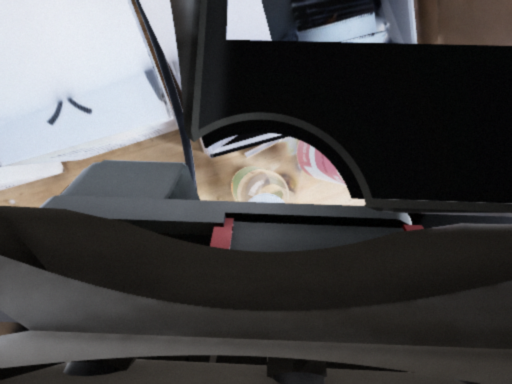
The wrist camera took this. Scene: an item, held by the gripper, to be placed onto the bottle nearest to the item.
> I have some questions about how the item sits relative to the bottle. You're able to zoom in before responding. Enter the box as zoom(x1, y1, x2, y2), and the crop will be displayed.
zoom(210, 150, 320, 260)
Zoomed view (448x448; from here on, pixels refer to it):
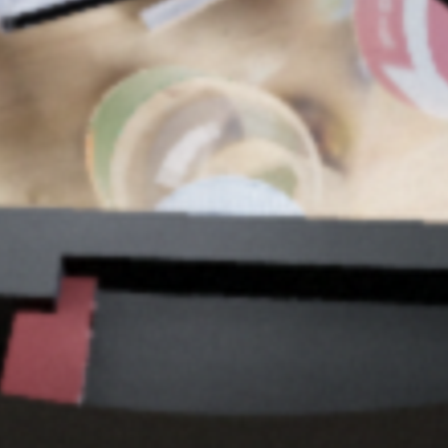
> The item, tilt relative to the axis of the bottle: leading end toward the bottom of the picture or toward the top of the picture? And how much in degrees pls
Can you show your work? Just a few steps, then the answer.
Leading end at (227, 269)
10 mm back along its center line: (228, 288)
If it were straight, that would be at (246, 286)
The difference has a component of 1.7 px toward the bottom of the picture
At about 6.17 px/mm, that's 1.7 / 6.17 = 0.3 mm
Its tail end leans asin(0.3 / 10) = 2° that way, so its leading end points toward the top of the picture
So: up, 2°
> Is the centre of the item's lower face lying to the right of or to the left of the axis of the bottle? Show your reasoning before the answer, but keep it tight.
Leading end at (227, 269), bottle at (287, 226)
Gap along the axis ≈ 8.9 mm
Pushed straight on, it lands at (212, 255)
Its miss has a component of 75.1 px left
Scale that way ≈ 5.42 px/mm
Offset = 75.1 / 5.42 = 13.9 mm
So: left
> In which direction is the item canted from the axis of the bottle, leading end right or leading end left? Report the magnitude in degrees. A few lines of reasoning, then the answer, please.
Leading end at (227, 269)
10 mm back along its center line: (228, 288)
If it were straight, that would be at (246, 286)
The difference has a component of 16.6 px left
At about 6.14 px/mm, that's 16.6 / 6.14 = 2.7 mm
Its tail end leans asin(2.7 / 10) = 16° that way, so its leading end points right
So: right, 16°
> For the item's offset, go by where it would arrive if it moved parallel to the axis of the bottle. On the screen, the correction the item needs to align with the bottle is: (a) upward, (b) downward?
(a) upward
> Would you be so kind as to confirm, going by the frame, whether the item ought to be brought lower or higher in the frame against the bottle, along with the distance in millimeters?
Higher, 4.3 mm
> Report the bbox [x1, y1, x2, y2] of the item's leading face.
[131, 175, 322, 358]
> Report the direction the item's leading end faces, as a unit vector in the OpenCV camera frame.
[0.02, -0.21, 0.98]
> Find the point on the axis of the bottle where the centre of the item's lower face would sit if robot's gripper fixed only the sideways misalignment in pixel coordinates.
(306, 238)
